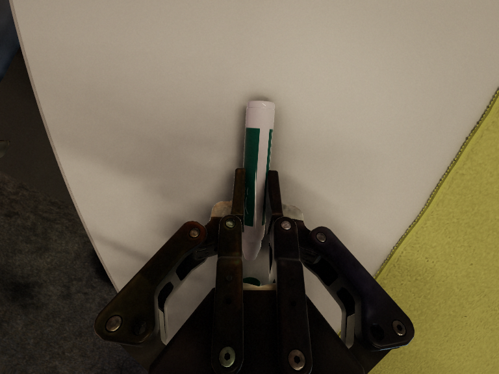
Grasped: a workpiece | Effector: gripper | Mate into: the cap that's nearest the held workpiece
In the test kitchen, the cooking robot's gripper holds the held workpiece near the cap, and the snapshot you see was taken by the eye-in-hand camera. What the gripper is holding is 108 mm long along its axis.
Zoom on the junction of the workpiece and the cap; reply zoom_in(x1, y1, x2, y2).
zoom_in(190, 170, 330, 310)
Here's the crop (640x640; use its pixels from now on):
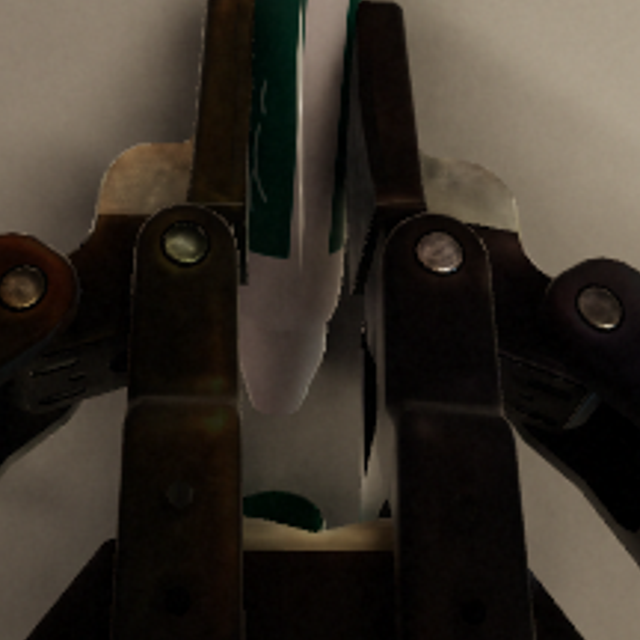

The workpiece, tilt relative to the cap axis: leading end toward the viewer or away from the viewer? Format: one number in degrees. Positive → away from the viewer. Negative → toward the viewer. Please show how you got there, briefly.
If it were straight, the workpiece would be seen about 60° from end-on
It's seen about 59° from end-on
Its tail end leans 60 - 59 = 1° toward the viewer, so its leading end points away from the viewer
Final answer: 1

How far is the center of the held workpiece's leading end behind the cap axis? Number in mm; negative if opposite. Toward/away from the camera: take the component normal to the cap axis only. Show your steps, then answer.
Leading end at x=275, y=402, cap at x=274, y=519
Gap along the axis ≈ 20.2 mm
Pushed straight in, it lands at x=275, y=513
Its miss has a component of 6.0 px away from the viewer
Scale that way ≈ 3.81 px/mm
Offset = 6.0 / 3.81 = 1.6 mm
Final answer: 1.6

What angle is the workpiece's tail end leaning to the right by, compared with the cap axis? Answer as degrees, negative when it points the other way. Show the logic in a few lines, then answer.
Leading end at x=275, y=402
50 mm back along its center line: x=296, y=101
If it were straight, that would be at x=276, y=99
The difference has a component of 19.4 px to the right
At about 6.65 px/mm, that's 19.4 / 6.65 = 2.9 mm
Its tail end leans asin(2.9 / 50) = 3° that way, so its leading end points to the left
Final answer: 3

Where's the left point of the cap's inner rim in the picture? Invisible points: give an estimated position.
x=229, y=519

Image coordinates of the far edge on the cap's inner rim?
x=274, y=492

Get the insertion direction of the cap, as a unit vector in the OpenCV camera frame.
[0.00, 0.97, 0.22]
